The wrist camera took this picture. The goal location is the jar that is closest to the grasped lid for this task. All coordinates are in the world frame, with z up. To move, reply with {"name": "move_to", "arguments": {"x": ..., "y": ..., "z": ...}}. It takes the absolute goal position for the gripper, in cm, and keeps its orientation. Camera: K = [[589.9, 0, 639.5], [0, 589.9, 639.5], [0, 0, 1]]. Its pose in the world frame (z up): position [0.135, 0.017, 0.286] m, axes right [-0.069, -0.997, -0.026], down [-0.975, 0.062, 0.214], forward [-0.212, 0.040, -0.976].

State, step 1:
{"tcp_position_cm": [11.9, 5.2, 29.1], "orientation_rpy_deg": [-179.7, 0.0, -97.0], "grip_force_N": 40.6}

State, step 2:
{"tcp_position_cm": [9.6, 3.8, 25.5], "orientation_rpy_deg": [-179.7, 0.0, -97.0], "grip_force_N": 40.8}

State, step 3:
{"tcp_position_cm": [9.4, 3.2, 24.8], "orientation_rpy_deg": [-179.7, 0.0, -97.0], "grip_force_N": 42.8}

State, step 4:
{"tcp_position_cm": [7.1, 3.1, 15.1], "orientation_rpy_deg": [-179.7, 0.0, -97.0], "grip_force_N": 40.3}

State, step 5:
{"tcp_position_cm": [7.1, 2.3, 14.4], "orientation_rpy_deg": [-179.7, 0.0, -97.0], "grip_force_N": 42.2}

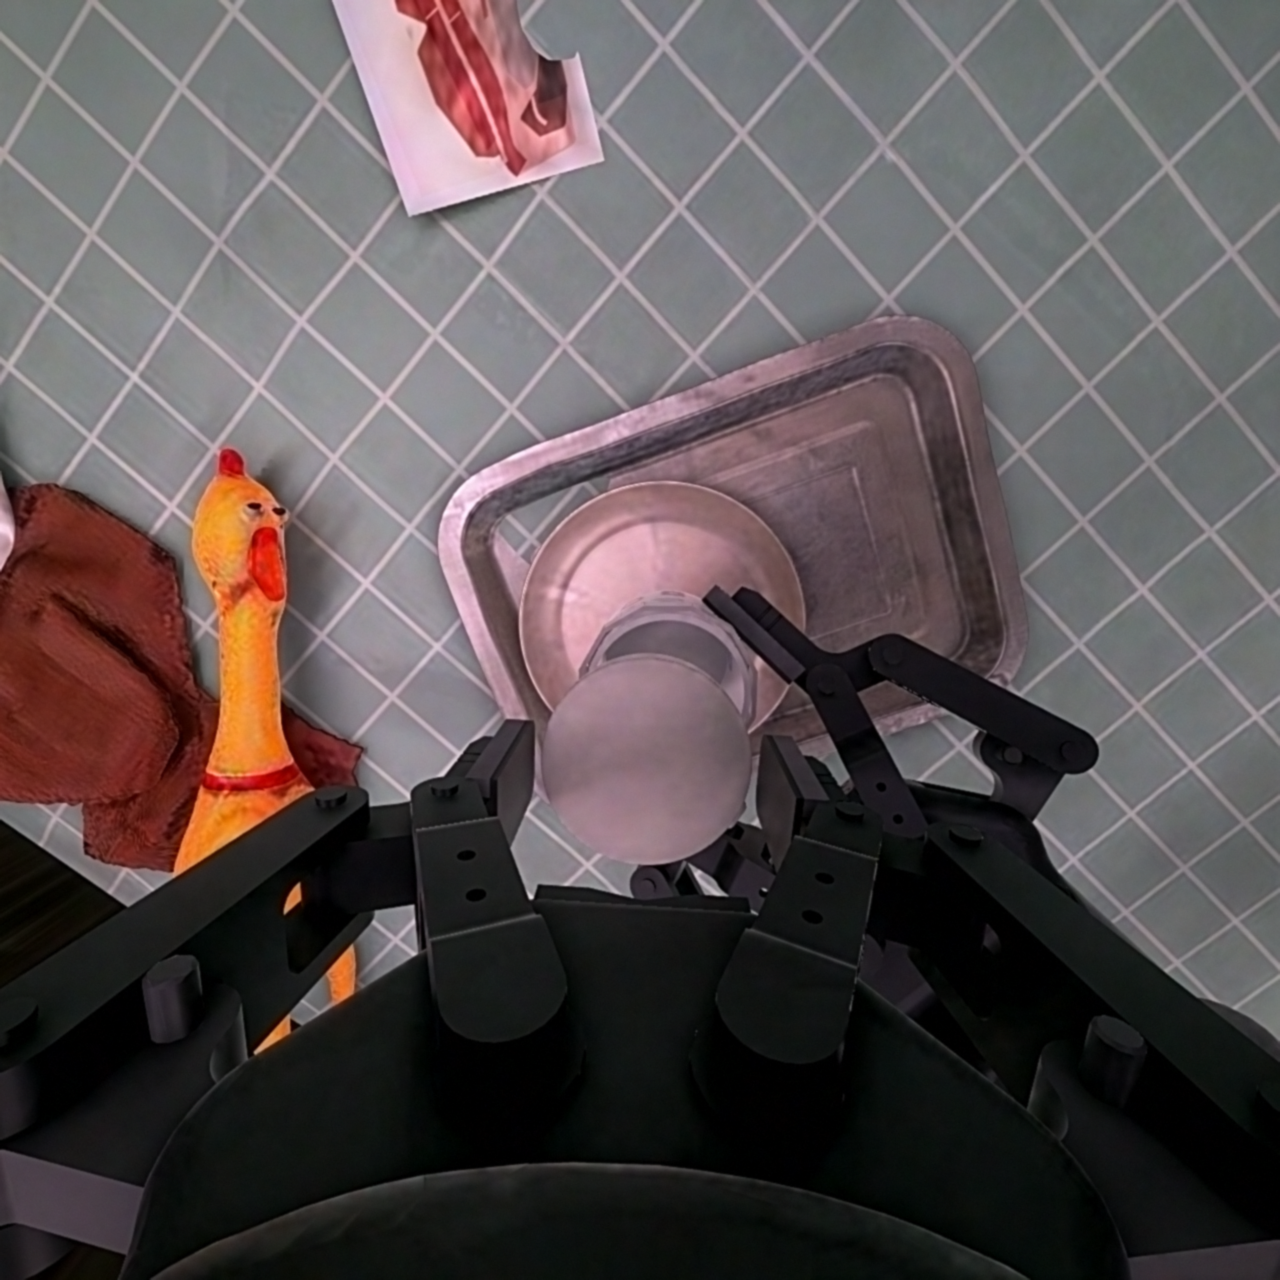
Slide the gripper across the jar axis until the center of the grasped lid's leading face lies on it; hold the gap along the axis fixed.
{"name": "move_to", "arguments": {"x": 8.5, "y": 1.8, "z": 14.4}}
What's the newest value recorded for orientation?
[-179.7, 0.0, -97.0]
